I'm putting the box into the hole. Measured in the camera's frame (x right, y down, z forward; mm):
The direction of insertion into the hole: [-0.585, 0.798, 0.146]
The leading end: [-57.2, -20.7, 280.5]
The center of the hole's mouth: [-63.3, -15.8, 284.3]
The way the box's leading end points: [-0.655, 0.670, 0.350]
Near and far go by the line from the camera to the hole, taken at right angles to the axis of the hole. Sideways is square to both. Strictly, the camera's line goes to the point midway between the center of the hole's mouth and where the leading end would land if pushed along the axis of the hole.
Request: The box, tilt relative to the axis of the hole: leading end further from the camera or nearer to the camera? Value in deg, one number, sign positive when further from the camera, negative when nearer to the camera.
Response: 14
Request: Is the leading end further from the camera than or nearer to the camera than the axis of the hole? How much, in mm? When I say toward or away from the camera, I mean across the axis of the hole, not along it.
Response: 3 mm nearer
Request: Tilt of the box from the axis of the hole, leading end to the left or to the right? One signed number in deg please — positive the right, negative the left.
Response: -5
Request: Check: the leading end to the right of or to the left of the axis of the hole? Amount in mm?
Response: 1 mm right
